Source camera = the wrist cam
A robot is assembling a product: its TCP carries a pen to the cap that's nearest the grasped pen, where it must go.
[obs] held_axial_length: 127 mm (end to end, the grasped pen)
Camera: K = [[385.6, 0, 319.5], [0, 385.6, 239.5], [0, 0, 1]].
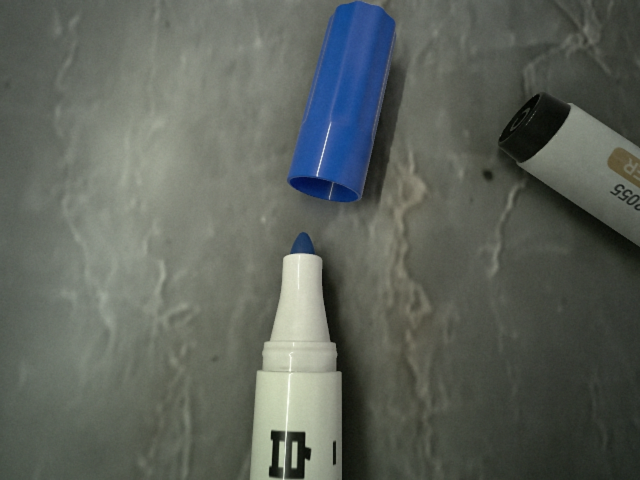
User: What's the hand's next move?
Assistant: Tilt the pen's rear end 11.5° to the left and 10.2° away from the viewer, pivoting on its leading end. Then push it straight in.
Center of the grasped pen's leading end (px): [303, 232]
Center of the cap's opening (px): [323, 190]
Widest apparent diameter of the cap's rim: 66 px
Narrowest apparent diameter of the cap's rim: 18 px
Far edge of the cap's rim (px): [321, 198]
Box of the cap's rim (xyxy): [291, 177, 356, 201]
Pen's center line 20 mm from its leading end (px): [300, 347]
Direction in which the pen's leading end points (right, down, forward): [0.02, -0.95, 0.30]
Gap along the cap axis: 8.5 mm
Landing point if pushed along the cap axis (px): [314, 188]
